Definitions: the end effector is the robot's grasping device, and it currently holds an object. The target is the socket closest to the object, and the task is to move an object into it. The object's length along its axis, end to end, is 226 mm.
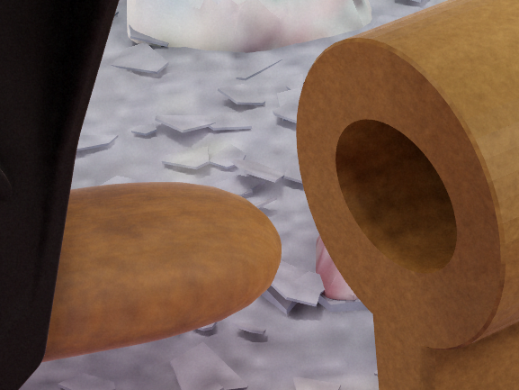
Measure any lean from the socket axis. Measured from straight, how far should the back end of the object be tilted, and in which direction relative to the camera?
7°, away from the camera
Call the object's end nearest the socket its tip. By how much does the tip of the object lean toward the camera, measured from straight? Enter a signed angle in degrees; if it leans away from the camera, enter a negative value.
-7°
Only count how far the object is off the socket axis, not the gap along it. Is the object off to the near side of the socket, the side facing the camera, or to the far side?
near
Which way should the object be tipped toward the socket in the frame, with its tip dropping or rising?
rising
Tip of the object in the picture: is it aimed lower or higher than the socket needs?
lower
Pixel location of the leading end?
(268, 239)
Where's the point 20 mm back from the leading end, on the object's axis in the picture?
(165, 257)
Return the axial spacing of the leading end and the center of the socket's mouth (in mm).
27.3
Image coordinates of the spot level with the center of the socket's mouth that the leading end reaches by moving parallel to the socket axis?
(401, 184)
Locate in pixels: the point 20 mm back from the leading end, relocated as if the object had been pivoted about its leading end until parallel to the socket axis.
(165, 282)
